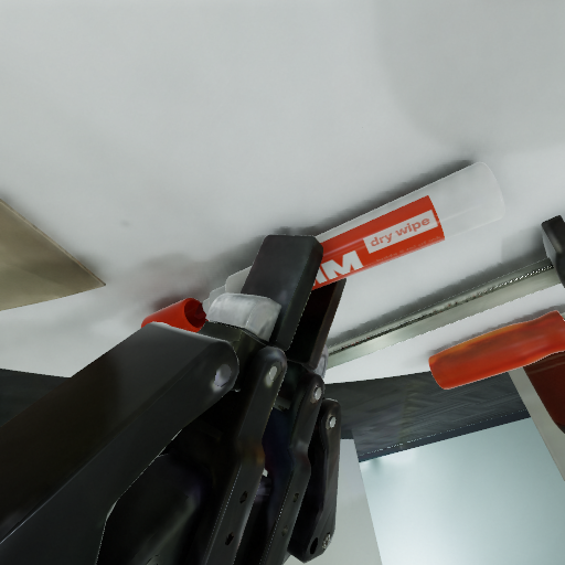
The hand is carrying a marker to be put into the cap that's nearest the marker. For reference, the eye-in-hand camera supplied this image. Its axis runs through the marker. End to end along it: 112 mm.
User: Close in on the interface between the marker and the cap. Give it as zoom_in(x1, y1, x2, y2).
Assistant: zoom_in(130, 270, 250, 390)
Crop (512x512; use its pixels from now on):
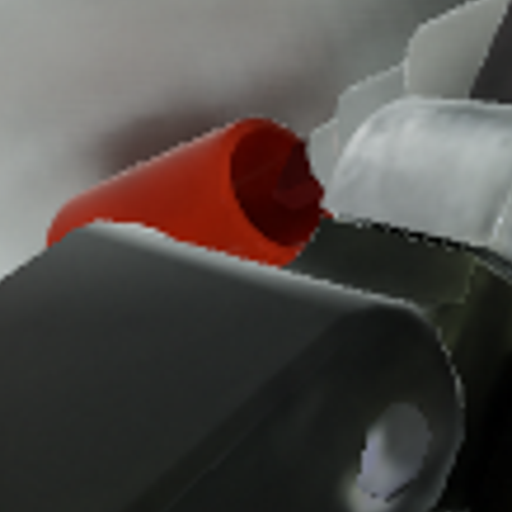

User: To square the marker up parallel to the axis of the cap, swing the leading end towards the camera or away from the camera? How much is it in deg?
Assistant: Away, 5°

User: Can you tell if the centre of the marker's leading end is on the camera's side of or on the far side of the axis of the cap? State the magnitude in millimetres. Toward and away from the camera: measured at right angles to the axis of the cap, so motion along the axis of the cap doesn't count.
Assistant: 0 mm

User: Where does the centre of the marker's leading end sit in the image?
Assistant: (283, 189)

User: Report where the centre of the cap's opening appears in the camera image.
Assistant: (279, 187)

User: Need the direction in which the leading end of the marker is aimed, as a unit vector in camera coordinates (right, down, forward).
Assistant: [-0.87, 0.36, 0.34]

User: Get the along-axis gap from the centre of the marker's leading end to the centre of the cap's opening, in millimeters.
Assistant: 0 mm

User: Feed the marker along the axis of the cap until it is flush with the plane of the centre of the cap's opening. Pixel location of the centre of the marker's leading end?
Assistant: (280, 191)
